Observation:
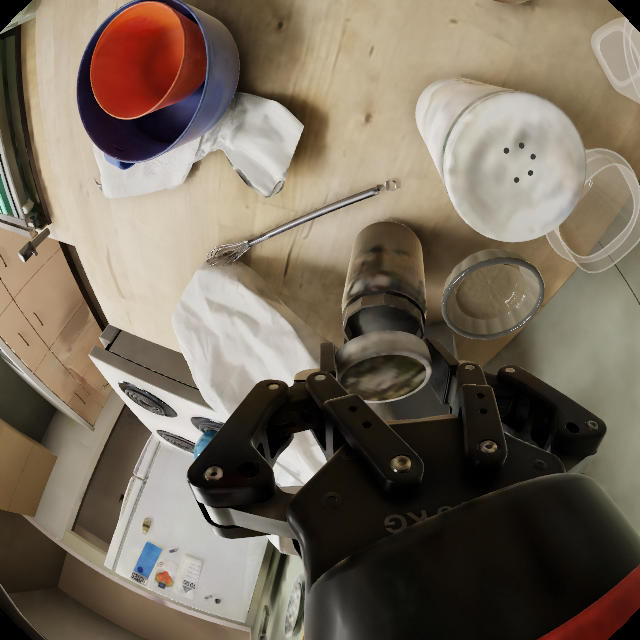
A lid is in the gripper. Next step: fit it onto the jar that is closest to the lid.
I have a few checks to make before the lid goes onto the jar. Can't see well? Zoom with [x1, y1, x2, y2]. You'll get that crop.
[320, 240, 460, 380]
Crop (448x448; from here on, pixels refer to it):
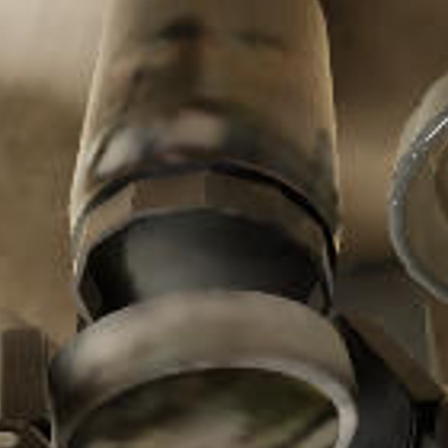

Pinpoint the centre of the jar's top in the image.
(200, 297)

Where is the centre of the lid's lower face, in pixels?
(195, 390)

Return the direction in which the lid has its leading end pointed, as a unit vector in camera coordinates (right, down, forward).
[0.01, -0.73, 0.68]

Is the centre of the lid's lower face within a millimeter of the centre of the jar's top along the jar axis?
No

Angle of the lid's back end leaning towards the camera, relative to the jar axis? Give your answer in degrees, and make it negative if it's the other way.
0

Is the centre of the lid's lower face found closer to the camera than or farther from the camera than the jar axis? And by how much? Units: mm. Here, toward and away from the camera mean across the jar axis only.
1.9 mm farther

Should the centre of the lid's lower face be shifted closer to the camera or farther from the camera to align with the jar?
Closer

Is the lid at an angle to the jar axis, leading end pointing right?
No
